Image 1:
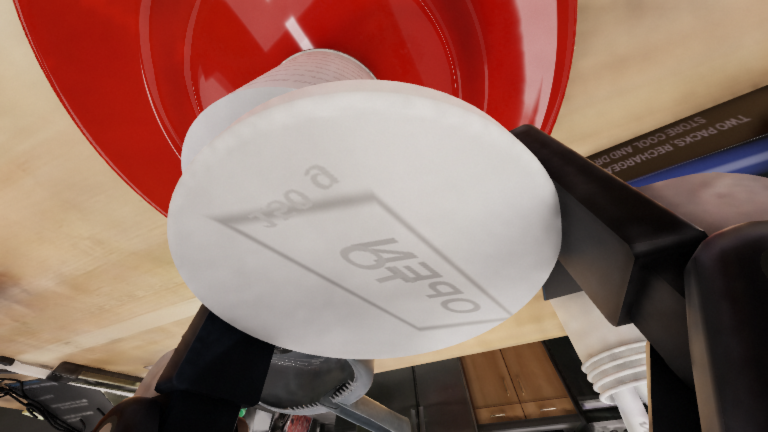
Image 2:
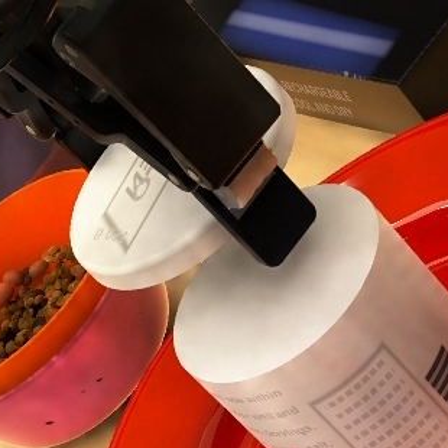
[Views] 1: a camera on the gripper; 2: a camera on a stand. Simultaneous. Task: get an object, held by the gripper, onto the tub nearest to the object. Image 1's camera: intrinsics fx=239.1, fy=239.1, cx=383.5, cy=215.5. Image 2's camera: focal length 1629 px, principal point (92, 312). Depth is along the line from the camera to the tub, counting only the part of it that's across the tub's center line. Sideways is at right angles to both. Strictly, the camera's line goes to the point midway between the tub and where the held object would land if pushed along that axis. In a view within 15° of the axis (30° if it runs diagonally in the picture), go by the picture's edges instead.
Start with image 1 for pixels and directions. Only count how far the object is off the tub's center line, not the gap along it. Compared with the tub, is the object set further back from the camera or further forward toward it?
Further forward
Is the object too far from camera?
No
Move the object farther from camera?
Yes
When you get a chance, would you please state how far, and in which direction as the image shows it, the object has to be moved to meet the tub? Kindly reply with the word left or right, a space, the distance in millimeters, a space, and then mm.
left 22.4 mm
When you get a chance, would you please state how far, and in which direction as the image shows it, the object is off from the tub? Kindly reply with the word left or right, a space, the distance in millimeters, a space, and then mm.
right 22.4 mm
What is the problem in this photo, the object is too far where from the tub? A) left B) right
B
